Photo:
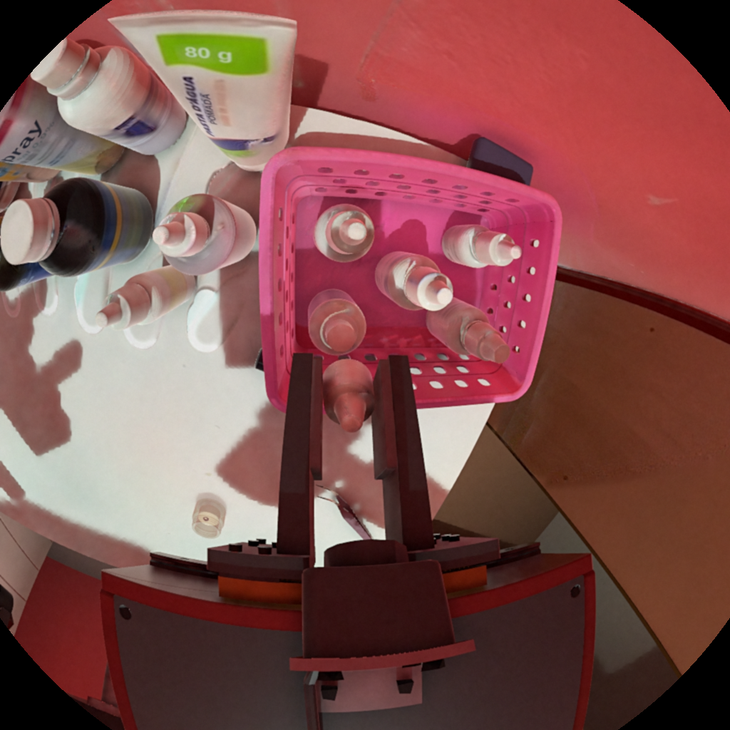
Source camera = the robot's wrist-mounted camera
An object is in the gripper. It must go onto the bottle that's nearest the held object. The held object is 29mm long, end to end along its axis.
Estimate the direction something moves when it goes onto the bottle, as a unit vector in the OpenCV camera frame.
[-0.18, -0.40, 0.90]

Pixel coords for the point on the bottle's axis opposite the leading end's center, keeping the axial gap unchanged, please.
(349, 362)

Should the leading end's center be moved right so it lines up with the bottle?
Yes

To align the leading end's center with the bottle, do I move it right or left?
Right

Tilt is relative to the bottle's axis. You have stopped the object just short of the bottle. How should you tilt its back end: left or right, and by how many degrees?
Right, 5°

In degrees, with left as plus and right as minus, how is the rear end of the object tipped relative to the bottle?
+5°

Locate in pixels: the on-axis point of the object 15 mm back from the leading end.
(349, 401)

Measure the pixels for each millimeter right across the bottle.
2.1

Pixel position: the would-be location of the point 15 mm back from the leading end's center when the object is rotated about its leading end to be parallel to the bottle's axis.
(352, 401)

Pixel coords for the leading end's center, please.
(346, 381)

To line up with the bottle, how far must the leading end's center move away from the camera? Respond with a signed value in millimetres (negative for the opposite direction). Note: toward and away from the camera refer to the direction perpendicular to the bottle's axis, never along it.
-7.7

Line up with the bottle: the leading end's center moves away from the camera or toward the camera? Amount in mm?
7.7 mm toward

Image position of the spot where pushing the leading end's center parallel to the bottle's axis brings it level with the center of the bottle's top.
(339, 355)

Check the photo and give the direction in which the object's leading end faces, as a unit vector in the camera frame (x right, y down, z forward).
[-0.10, -0.41, 0.91]

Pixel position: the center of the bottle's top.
(341, 338)
